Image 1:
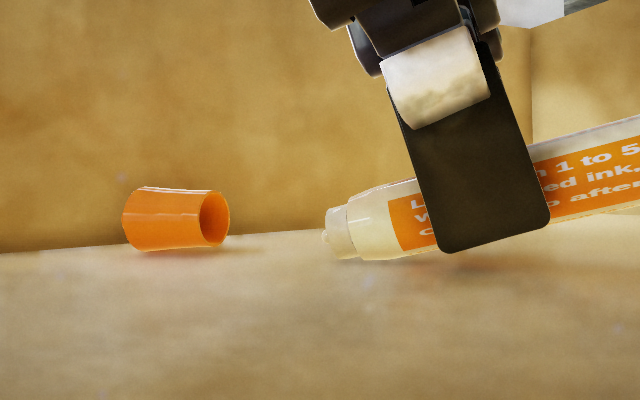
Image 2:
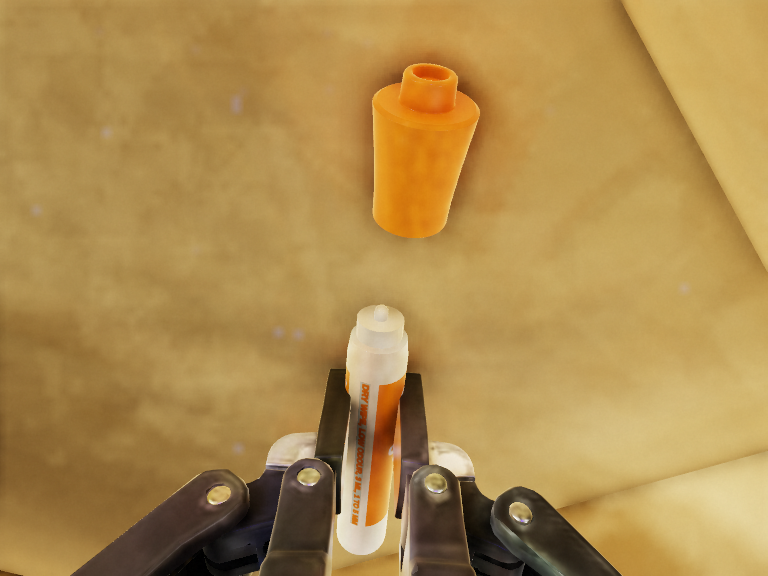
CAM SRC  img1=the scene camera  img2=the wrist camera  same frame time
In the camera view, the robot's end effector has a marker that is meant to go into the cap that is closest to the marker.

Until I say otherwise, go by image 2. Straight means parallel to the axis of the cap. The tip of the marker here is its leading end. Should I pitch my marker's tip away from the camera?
No.

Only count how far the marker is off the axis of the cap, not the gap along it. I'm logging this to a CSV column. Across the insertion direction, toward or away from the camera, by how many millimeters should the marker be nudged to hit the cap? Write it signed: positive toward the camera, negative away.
4

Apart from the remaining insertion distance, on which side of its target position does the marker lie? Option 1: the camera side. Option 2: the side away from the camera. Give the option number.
2

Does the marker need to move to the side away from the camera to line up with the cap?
No

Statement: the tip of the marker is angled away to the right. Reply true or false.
false

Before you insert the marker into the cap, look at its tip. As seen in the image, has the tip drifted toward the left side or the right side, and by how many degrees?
The left side, 2 degrees

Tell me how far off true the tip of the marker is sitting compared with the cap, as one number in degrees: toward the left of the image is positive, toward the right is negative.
2°

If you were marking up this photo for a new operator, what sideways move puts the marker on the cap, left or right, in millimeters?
Right, 3 mm

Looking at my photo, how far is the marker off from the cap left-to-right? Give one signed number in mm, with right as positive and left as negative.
-3 mm

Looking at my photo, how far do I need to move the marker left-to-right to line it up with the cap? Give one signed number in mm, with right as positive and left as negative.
+3 mm
